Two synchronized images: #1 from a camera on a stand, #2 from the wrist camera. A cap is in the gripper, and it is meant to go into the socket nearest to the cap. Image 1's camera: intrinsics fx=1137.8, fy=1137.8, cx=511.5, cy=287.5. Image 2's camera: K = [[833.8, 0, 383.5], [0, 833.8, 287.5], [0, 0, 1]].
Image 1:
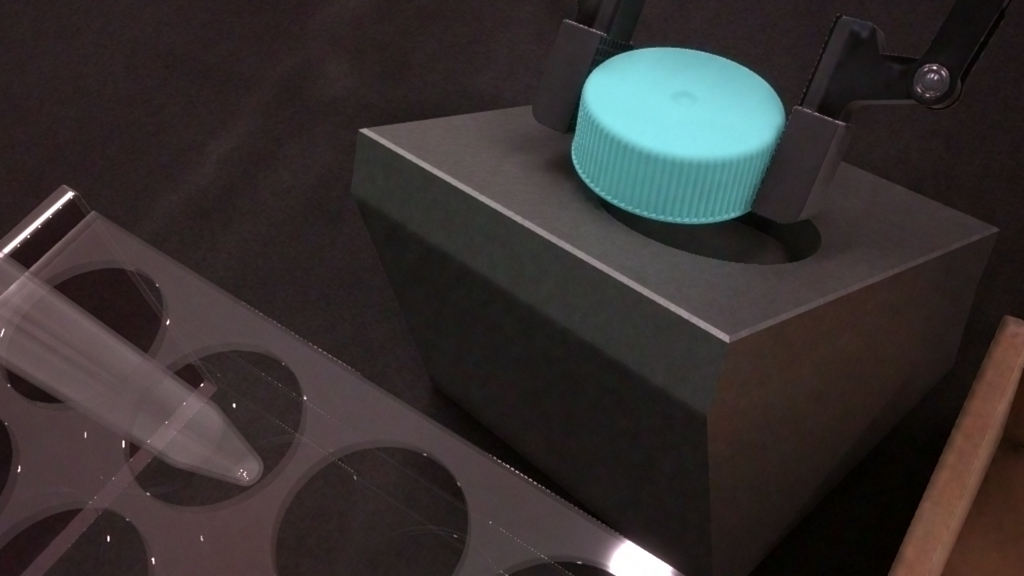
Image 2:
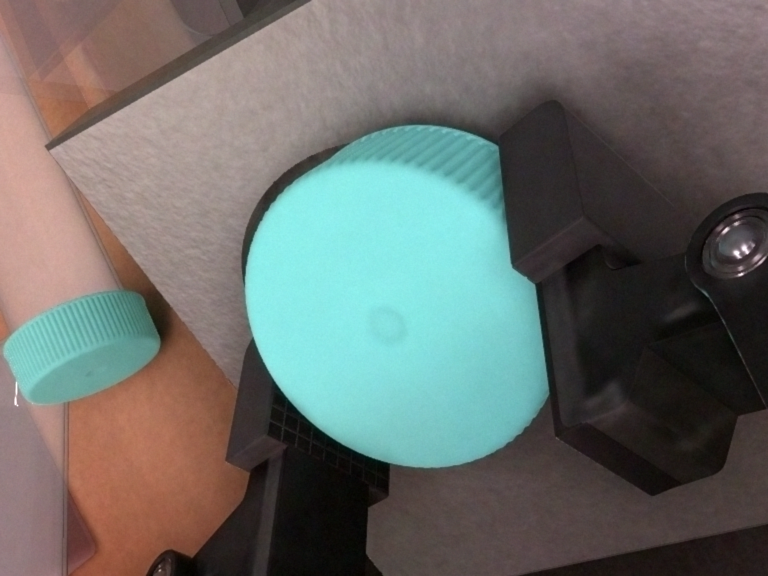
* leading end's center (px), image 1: (672, 160)
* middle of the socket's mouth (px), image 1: (707, 211)
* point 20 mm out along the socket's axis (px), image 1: (737, 102)
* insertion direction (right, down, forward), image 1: [-0.17, 0.88, 0.45]
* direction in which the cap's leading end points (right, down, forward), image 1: [-0.07, 0.74, 0.67]
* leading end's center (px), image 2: (430, 280)
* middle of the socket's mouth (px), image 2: (396, 289)
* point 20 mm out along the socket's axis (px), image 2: (366, 394)
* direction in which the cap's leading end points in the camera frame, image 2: [0.40, -0.37, 0.84]
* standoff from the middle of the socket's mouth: 7 mm
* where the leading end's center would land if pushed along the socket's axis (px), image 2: (438, 247)
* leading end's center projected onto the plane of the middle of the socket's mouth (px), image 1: (662, 197)
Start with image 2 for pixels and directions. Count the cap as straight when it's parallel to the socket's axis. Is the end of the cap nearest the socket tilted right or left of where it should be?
right
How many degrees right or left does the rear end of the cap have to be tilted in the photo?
15° right.
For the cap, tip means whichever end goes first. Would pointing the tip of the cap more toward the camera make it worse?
No
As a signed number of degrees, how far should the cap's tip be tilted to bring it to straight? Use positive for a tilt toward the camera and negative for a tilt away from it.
+7°
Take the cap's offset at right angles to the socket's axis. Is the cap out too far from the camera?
No
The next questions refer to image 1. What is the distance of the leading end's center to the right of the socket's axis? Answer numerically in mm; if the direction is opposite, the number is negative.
-8
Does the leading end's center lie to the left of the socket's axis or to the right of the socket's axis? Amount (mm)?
8 mm left
